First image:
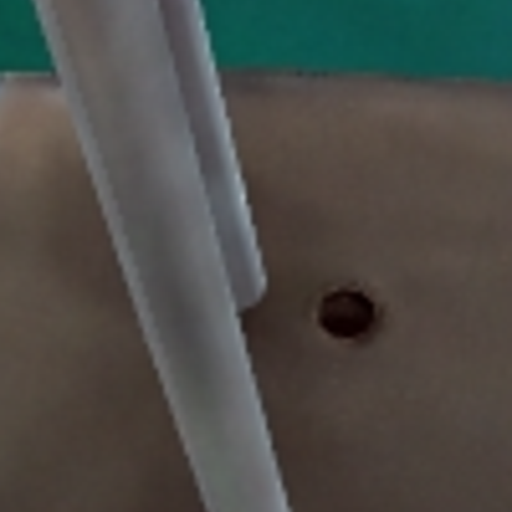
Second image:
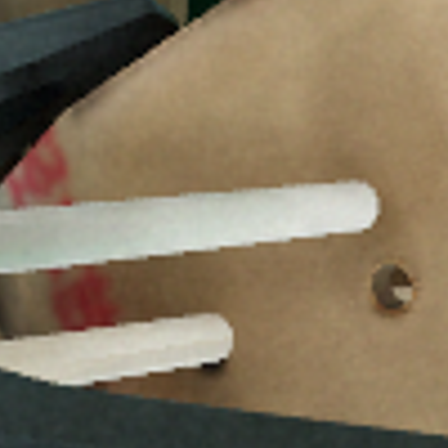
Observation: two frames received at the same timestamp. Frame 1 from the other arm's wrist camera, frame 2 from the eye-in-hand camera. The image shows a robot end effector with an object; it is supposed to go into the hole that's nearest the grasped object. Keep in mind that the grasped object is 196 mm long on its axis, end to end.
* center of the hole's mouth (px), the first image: (345, 313)
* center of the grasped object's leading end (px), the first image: (235, 291)
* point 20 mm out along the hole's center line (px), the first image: (338, 137)
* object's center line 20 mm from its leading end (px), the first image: (190, 122)
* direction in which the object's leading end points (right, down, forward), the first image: [0.08, 0.60, 0.79]
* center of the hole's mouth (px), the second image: (391, 287)
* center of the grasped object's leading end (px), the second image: (361, 205)
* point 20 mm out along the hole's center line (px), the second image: (284, 318)
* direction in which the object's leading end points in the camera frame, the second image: [0.60, -0.04, 0.80]
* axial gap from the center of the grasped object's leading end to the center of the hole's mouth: 0.6 mm
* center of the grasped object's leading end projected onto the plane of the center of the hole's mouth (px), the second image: (365, 204)
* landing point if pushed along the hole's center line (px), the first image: (236, 296)
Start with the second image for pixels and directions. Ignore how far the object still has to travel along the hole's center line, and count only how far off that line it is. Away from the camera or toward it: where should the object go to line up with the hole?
Toward it
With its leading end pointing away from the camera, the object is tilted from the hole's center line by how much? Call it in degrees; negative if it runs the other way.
-3
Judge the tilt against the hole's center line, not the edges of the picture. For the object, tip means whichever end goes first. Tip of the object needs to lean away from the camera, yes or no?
Yes
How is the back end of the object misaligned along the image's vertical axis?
Tilted up
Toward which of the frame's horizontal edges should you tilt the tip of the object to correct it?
Toward the top edge
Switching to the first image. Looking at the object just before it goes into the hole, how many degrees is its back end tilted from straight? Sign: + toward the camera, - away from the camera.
+2°
